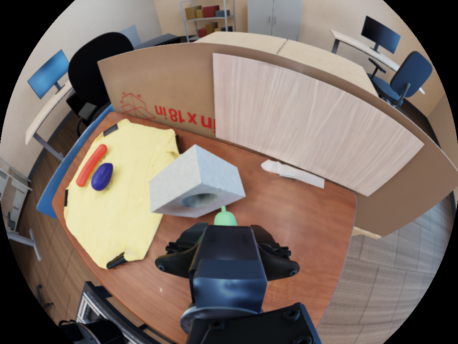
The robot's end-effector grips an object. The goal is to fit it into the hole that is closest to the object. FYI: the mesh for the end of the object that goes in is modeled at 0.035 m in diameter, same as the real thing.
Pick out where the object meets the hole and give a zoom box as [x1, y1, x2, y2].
[150, 120, 300, 270]
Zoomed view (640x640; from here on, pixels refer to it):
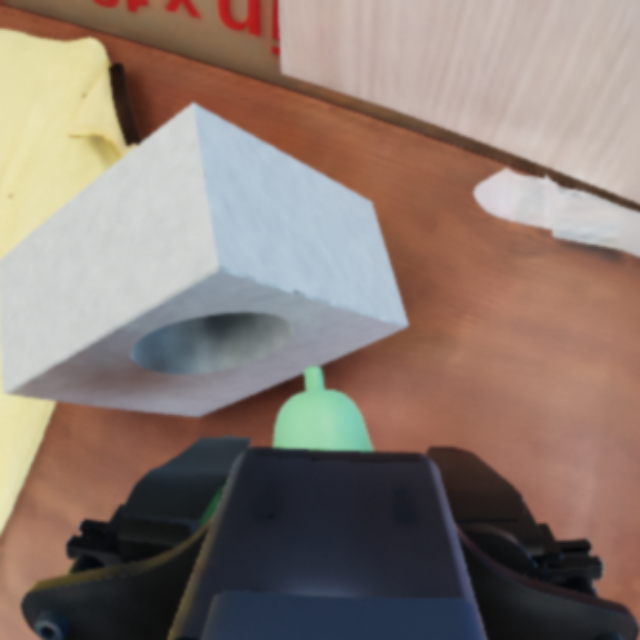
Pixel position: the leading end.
(312, 367)
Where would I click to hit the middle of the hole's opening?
(212, 346)
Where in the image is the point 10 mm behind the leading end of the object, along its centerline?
(316, 407)
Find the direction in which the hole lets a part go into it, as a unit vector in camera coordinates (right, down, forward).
[-0.23, -0.85, 0.46]
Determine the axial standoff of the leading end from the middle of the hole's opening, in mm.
10.3
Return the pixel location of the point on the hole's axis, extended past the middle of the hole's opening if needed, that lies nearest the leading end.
(220, 386)
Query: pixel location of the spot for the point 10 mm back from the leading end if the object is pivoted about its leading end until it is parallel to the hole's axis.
(322, 407)
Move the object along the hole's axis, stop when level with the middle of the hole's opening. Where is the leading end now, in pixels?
(303, 328)
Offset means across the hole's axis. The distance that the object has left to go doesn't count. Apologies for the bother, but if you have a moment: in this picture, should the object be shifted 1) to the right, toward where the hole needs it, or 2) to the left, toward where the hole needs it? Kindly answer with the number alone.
2
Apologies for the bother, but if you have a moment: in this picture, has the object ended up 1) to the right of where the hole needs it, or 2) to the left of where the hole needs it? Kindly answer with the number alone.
1
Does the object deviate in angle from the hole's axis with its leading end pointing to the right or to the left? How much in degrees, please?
7° right
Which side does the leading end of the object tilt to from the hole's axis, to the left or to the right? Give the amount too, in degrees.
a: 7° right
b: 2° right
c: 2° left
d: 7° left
a
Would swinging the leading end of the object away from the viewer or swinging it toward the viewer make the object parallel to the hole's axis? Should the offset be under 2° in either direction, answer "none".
none
